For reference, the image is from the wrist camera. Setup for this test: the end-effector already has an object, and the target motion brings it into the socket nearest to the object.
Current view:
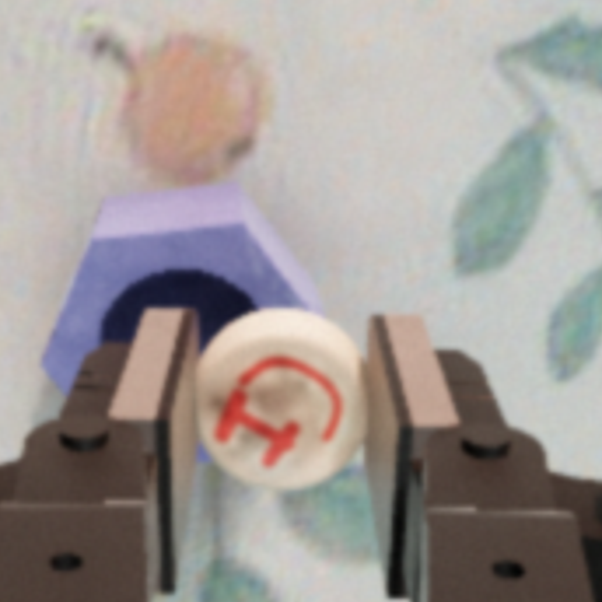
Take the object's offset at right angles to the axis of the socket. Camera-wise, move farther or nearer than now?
Nearer

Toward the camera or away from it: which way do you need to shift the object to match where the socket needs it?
Toward

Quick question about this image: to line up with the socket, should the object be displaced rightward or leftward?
It should be displaced leftward.

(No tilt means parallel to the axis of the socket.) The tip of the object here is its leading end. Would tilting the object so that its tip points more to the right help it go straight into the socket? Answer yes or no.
no

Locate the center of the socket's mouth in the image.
(183, 351)

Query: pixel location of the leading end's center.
(282, 384)

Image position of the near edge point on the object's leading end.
(278, 304)

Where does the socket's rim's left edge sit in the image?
(97, 356)

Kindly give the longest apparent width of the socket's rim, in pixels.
173

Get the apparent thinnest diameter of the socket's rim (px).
159

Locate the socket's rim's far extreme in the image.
(190, 429)

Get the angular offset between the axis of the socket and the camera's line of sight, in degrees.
22

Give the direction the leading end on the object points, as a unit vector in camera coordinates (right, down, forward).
[-0.03, -0.24, 0.97]

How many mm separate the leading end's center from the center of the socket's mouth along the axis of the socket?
12.5 mm

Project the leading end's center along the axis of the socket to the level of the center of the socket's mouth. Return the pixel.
(276, 351)

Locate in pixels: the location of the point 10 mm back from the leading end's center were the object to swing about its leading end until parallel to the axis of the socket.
(287, 415)
